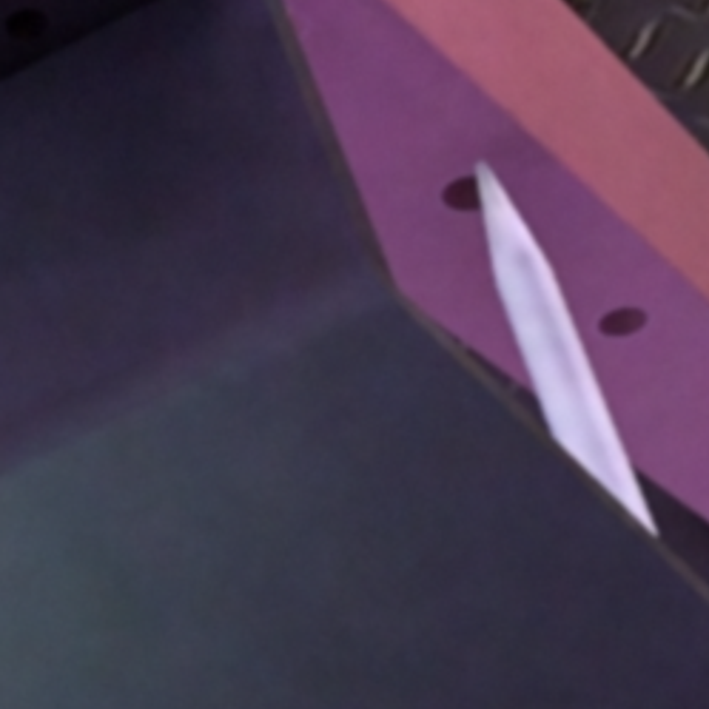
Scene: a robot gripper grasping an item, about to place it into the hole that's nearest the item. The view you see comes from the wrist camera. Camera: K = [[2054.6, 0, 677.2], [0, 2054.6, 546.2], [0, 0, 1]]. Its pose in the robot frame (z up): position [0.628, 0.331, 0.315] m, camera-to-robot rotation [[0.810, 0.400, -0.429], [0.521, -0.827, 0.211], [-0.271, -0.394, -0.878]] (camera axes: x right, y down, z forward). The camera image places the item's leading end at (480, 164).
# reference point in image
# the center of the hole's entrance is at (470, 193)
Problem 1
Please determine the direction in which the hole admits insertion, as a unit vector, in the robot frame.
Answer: [-0.70, 0.72, 0.00]

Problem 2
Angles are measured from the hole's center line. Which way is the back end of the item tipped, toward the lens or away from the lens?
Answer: Toward the lens

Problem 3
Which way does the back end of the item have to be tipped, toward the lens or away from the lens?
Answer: Away from the lens

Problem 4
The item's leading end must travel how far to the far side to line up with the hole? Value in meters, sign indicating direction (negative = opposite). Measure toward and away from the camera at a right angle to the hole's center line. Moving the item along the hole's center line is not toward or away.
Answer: 0.0093

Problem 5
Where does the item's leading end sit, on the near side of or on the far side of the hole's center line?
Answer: Near side

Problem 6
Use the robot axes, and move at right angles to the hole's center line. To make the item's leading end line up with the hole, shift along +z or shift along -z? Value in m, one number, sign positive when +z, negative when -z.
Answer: -0.0085

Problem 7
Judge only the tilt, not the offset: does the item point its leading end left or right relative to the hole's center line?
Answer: Left

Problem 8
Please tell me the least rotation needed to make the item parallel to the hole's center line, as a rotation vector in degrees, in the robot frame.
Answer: [4, 4, -9]

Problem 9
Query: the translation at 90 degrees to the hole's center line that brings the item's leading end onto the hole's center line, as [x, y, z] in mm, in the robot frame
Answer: [-2.9, -2.9, -8.5]
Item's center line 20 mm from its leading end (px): (526, 282)
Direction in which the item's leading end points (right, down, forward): [-0.31, -0.77, 0.56]
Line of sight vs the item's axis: 44°
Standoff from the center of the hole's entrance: 0.0031 m
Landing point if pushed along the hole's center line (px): (476, 143)
